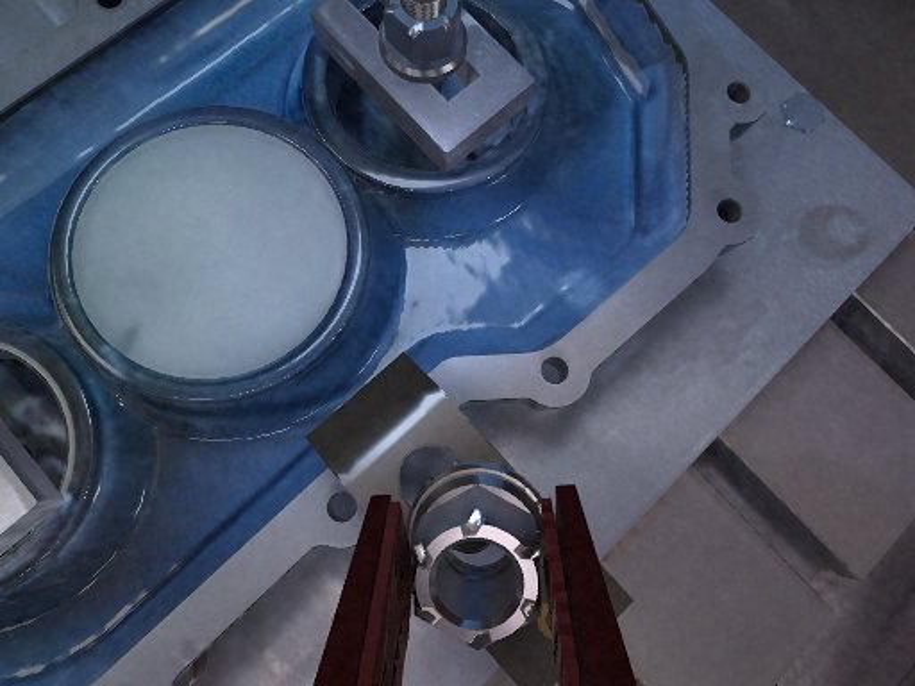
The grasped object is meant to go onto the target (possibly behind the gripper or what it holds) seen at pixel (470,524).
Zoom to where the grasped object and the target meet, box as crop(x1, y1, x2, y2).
crop(350, 426, 610, 686)
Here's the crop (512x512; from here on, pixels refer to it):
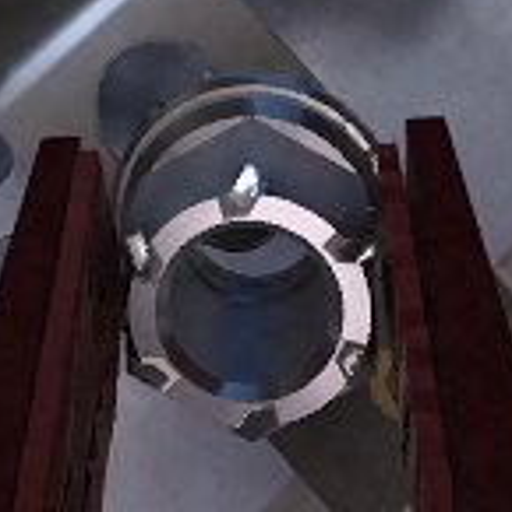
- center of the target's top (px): [237, 195]
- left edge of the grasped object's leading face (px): [112, 205]
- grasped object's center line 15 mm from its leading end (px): [251, 266]
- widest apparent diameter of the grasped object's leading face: 287 px
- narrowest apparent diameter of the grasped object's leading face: 274 px
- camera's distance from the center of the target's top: 16.6 cm
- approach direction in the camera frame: [-0.06, 0.20, 0.98]
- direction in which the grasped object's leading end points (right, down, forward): [0.05, -0.07, 1.00]
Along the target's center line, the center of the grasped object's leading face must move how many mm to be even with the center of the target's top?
Can't tell exactly from nearly end-on: probably 9 to 26 mm. A side view would settle it.
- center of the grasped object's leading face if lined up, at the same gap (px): [253, 211]
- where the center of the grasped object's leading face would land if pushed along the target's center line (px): [238, 194]
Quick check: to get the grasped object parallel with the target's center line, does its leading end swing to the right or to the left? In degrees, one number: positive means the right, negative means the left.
-6.6
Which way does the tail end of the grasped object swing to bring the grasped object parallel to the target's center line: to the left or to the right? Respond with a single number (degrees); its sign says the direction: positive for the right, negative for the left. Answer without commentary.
6.6
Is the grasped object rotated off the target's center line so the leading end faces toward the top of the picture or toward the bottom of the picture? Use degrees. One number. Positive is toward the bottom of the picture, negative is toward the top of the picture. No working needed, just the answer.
-15.9
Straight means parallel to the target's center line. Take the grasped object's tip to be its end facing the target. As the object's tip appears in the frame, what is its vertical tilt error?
Tip tilted up
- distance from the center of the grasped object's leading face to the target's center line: 0.2 mm
